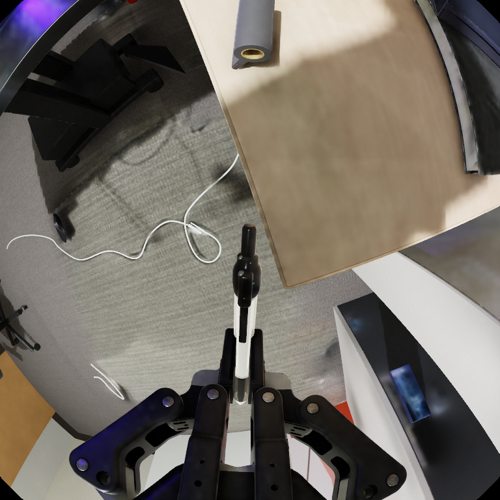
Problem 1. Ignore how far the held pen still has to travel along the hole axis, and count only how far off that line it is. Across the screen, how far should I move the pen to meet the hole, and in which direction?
3 mm to the left
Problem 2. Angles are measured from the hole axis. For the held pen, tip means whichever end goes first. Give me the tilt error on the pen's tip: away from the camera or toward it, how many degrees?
Toward the camera, 8°
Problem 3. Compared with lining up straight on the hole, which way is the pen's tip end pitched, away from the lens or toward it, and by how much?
Toward the lens, 8°
